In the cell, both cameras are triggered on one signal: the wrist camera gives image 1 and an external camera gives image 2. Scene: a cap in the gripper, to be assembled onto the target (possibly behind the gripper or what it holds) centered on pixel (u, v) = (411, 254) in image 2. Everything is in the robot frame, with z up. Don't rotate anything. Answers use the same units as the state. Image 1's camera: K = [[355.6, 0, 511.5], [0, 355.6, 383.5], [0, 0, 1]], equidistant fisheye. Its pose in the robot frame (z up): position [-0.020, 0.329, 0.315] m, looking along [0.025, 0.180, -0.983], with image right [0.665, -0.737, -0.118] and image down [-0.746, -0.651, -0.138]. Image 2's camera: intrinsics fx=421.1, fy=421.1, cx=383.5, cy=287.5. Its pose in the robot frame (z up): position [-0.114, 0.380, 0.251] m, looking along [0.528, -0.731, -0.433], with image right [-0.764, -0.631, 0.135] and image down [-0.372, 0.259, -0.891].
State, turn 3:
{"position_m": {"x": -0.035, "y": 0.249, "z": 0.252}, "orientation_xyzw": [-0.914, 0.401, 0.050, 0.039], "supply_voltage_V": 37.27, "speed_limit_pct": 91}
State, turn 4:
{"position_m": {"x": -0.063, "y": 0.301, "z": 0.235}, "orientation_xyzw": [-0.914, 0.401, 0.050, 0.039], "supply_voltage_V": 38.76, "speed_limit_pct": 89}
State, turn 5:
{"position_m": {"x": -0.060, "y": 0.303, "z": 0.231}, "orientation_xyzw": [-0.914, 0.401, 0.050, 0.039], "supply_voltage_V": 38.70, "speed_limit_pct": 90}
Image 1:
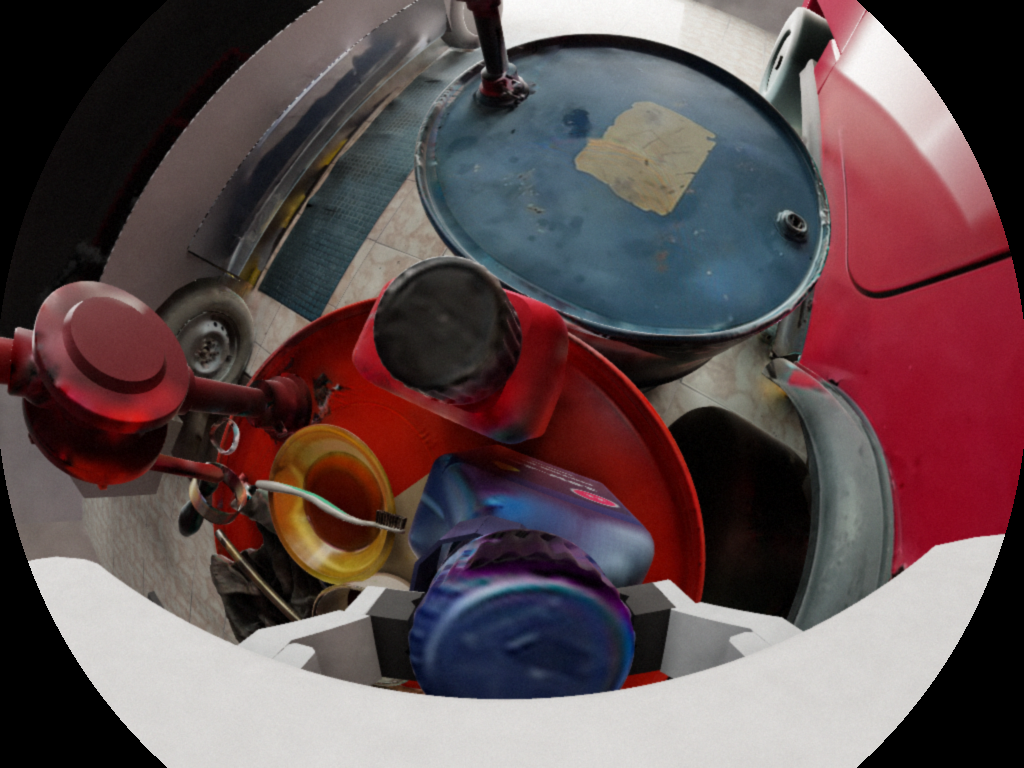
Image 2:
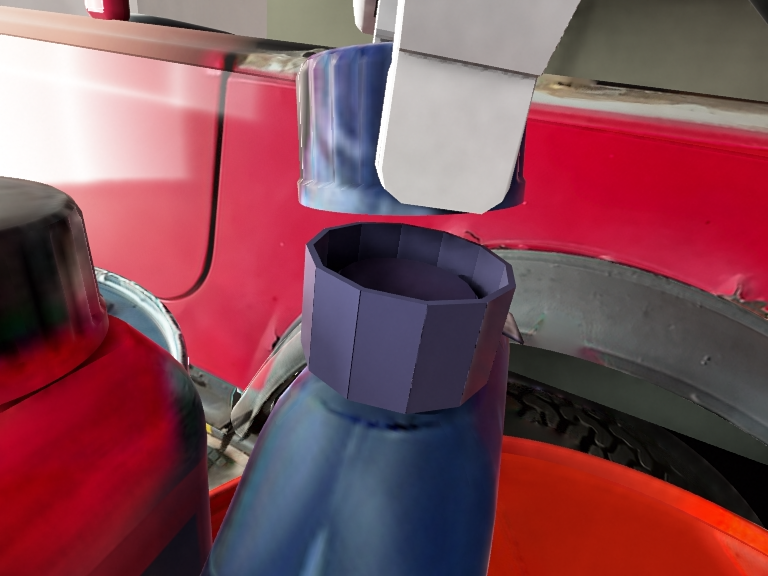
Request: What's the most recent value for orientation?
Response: [-0.914, 0.401, 0.050, 0.039]
